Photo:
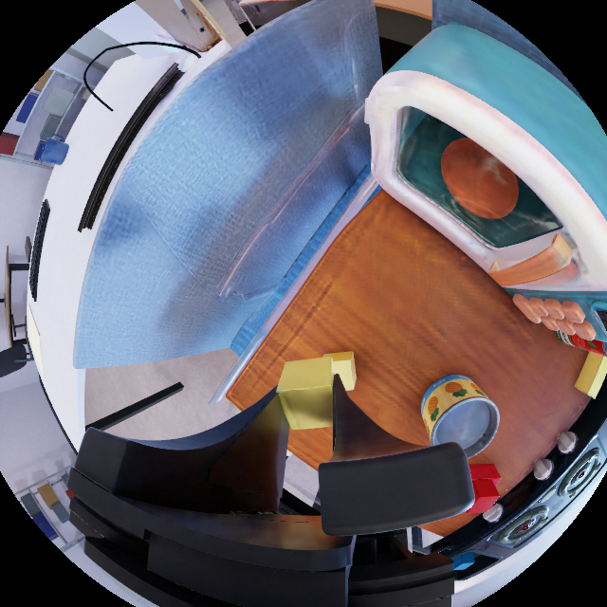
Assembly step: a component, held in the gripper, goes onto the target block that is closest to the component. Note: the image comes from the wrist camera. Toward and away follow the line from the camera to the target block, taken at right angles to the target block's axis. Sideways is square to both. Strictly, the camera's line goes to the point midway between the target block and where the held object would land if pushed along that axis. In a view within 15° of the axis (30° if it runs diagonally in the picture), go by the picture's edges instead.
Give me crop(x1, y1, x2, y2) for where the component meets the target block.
crop(230, 260, 390, 420)
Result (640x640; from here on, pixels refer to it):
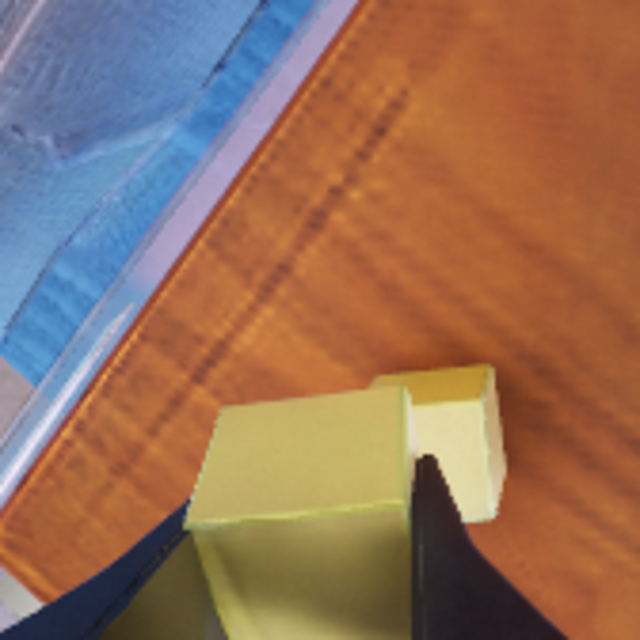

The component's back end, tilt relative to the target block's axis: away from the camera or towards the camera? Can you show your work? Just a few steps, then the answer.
Leading end at (331, 473)
20 mm back along its center line: (322, 556)
If it were straight, that would be at (297, 526)
The difference has a component of 19.0 px away from the camera
At about 6.1 px/mm, that's 19.0 / 6.1 = 3.1 mm
Its back end leans asin(3.1 / 20) = 9° that way, so its leading end points towards the camera
Answer: Away

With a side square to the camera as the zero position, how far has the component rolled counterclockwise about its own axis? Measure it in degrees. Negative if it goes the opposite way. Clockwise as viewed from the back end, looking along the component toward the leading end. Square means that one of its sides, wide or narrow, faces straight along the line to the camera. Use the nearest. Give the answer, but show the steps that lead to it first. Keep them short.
Across its leading end, its midline runs from (243, 484) to (422, 461)
Square to the camera, that would run from (241, 463) to (422, 482)
So it's rolled about 16° counterclockwise
Answer: 16

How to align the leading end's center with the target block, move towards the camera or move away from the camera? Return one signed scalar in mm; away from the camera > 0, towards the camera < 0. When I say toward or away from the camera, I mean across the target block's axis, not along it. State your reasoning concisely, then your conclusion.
Leading end at (331, 473), target block at (422, 466)
Gap along the axis ≈ 58.2 mm
Pushed straight on, it lands at (396, 373)
Its miss has a component of 72.8 px towards the camera
Scale that way ≈ 4.29 px/mm
Offset = 72.8 / 4.29 = 17.0 mm
Answer: 17.0

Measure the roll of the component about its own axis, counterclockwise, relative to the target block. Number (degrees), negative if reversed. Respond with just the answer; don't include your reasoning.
1

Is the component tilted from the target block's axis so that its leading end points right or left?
Left
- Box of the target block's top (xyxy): [346, 398, 496, 529]
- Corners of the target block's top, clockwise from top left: (346, 410), (482, 398), (496, 521), (365, 529)
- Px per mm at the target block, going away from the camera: 4.2
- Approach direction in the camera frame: [0.28, -0.08, 0.96]
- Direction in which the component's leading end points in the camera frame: [0.10, -0.32, 0.94]
